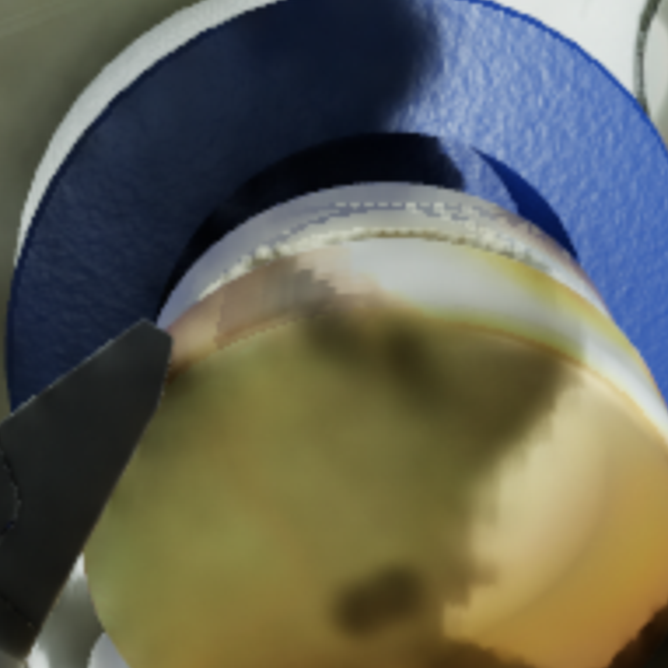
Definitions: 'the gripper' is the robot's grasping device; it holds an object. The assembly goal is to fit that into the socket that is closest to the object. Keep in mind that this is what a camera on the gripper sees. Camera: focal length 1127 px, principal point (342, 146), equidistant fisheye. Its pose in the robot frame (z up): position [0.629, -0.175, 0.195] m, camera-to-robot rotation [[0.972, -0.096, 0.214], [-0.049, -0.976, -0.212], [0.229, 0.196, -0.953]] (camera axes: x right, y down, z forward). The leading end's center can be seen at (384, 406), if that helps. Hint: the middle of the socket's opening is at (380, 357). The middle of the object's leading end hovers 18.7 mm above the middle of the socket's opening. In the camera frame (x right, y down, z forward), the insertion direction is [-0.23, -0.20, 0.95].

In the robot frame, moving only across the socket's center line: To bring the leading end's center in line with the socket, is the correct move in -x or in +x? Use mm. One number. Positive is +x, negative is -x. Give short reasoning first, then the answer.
Move right ≈ 4.3 mm, along [1.00, -0.05, 0.00]
Move down in the image ≈ 0.3 mm, along [-0.05, -1.00, 0.00]
x: 4.3 × 1.0 + 0.3 × -0.05 = 4.3 mm
So: 4.3

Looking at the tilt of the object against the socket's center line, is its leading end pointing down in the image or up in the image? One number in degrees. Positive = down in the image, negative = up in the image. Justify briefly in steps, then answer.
Leading end at (384, 406)
30 mm back along its center line: (391, 537)
If it were straight, that would be at (452, 509)
The difference has a component of 24.9 px down in the image
At about 7.19 px/mm, that's 24.9 / 7.19 = 3.5 mm
Its back end leans asin(3.5 / 30) = 7° that way, so its leading end points up in the image
So: -7

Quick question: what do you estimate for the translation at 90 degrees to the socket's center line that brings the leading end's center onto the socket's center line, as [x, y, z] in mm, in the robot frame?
[4.3, -0.5, 0.0]

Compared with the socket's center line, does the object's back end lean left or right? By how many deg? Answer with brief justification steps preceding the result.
Leading end at (384, 406)
30 mm back along its center line: (391, 537)
If it were straight, that would be at (452, 509)
The difference has a component of 57.2 px left
At about 8.22 px/mm, that's 57.2 / 8.22 = 7.0 mm
Its back end leans asin(7.0 / 30) = 13° that way, so its leading end points right
So: 13° left

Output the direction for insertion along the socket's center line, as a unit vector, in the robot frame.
[0.00, 0.00, -1.00]

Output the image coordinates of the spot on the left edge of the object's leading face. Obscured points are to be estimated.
(144, 398)

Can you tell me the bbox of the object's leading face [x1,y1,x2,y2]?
[144, 180, 623, 588]

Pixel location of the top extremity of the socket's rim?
(382, 131)

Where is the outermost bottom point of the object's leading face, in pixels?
(380, 589)

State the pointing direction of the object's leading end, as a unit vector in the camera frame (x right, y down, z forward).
[0.00, -0.31, 0.95]

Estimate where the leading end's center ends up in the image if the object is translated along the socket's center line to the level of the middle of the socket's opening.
(353, 358)

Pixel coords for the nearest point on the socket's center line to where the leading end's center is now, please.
(414, 405)
